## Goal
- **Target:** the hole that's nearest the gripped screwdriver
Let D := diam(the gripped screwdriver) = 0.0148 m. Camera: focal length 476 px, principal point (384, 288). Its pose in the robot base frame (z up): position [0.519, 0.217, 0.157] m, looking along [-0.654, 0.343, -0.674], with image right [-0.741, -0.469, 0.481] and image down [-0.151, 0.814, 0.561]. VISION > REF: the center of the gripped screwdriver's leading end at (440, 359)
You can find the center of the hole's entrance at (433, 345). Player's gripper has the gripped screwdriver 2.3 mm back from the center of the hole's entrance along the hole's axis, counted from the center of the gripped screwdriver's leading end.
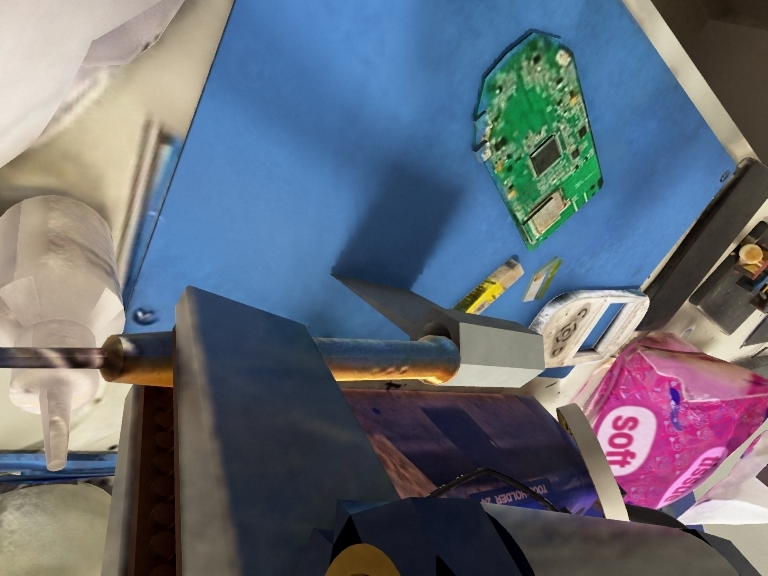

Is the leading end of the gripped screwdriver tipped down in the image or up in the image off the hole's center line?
Up

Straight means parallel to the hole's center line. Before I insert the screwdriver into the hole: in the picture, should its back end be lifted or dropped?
Lifted

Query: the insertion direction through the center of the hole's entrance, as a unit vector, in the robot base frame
[-1.00, 0.00, 0.00]

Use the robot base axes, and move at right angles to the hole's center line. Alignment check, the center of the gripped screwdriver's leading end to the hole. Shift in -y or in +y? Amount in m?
-y, 0.0002 m

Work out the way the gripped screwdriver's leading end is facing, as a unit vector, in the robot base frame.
[-0.97, 0.12, -0.21]

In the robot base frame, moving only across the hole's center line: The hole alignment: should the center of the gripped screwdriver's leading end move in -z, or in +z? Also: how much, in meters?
-z, 0.0072 m

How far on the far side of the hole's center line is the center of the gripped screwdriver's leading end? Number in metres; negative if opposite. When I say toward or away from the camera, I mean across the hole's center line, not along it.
-0.0057

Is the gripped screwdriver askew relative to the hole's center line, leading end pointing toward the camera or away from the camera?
Away

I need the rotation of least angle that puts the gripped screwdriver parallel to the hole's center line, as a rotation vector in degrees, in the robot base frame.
[0, 12, 7]
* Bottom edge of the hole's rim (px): (431, 369)
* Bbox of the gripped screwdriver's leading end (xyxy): [420, 336, 462, 384]
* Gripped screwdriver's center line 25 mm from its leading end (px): (397, 359)
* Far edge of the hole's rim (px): (416, 343)
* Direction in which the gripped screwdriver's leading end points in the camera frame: [0.57, 0.13, 0.81]
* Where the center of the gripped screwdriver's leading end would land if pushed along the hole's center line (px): (445, 360)
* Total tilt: 14°
